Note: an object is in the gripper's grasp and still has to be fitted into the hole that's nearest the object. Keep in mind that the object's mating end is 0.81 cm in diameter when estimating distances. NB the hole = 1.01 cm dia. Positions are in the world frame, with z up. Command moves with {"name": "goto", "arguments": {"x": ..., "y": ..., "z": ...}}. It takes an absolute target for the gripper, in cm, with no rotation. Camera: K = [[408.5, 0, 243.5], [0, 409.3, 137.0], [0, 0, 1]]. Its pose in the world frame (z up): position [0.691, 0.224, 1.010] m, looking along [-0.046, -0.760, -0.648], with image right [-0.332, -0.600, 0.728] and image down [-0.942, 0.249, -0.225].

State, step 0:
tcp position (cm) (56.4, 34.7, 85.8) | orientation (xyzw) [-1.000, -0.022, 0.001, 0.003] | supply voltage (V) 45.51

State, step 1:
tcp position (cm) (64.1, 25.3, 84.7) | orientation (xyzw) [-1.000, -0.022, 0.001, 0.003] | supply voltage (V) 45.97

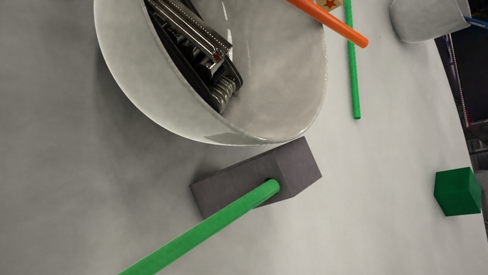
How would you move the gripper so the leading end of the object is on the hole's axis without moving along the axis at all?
{"name": "goto", "arguments": {"x": 64.1, "y": 25.3, "z": 84.4}}
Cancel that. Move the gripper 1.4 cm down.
{"name": "goto", "arguments": {"x": 64.1, "y": 25.3, "z": 83.3}}
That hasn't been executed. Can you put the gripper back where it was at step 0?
{"name": "goto", "arguments": {"x": 56.4, "y": 34.7, "z": 85.8}}
